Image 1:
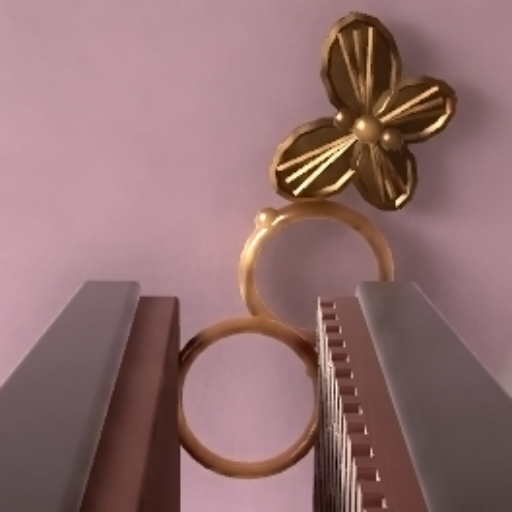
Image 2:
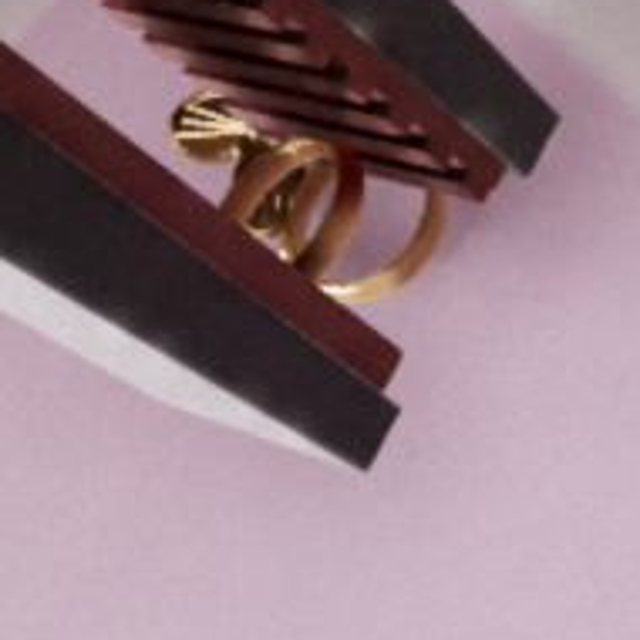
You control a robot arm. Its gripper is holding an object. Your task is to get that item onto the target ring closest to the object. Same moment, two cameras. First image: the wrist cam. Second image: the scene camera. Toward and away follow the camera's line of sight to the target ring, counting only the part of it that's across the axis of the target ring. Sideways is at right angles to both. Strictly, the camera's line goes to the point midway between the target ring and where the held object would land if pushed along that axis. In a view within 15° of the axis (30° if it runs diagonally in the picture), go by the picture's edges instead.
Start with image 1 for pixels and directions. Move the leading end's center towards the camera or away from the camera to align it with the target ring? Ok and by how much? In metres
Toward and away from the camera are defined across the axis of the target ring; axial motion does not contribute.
Towards, 0.0053 m
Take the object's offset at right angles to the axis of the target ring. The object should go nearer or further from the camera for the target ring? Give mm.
Nearer, 5.3 mm.
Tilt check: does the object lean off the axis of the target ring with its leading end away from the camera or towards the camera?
Away
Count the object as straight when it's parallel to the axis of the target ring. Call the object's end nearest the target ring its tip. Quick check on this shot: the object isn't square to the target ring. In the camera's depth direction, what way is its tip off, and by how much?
Away from the camera, 16°
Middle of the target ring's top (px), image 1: x=311, y=278
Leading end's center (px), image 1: x=252, y=393
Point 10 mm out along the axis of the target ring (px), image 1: x=309, y=329
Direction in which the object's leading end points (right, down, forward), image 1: [0.03, -0.30, 0.95]
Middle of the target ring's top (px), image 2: x=353, y=214
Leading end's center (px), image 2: x=297, y=223
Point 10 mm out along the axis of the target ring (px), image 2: x=279, y=154
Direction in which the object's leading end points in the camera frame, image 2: [0.59, 0.57, 0.57]
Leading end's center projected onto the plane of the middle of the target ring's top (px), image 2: x=379, y=287
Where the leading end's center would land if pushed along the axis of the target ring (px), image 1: x=259, y=333
